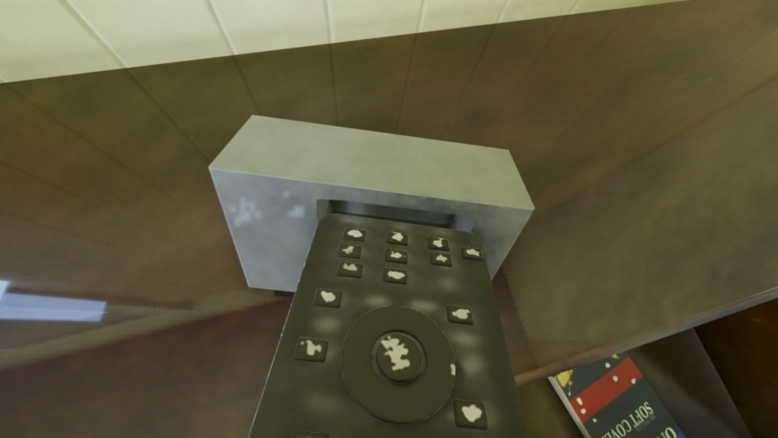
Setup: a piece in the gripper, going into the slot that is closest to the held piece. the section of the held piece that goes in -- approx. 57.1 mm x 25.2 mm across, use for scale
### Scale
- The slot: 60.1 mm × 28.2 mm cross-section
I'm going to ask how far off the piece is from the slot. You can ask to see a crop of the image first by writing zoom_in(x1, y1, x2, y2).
zoom_in(220, 98, 560, 438)
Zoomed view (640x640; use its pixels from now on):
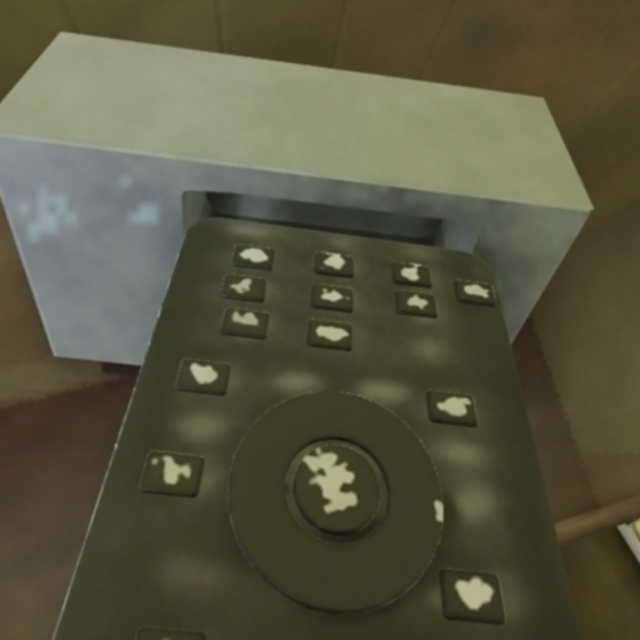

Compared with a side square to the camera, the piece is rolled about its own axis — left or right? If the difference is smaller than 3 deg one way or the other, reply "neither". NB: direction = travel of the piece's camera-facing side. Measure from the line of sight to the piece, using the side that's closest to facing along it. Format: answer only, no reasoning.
Right

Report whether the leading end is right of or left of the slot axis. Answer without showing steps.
Right

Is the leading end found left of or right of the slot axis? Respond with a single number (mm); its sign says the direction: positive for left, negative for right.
-1.8

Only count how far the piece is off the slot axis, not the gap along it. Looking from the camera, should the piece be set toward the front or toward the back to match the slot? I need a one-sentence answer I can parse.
It should be set toward the back.

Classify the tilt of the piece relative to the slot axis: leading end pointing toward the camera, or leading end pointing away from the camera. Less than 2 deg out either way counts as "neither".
neither

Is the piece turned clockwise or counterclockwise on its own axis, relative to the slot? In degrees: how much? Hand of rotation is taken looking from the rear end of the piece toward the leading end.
0.9 deg clockwise

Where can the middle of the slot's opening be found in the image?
(325, 254)

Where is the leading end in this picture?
(333, 273)

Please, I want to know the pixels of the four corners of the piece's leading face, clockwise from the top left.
(201, 212), (480, 250), (445, 325), (201, 293)

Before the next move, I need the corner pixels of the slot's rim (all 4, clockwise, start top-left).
(180, 186), (484, 223), (445, 311), (186, 281)

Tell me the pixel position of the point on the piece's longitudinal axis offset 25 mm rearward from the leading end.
(329, 381)

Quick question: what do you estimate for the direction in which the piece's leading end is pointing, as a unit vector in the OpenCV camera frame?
[0.05, -0.67, 0.74]

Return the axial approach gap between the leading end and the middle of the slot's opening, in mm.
7.4

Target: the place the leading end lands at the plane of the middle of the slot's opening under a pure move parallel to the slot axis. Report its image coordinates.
(334, 246)

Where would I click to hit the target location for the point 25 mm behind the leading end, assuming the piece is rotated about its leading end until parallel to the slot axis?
(329, 382)
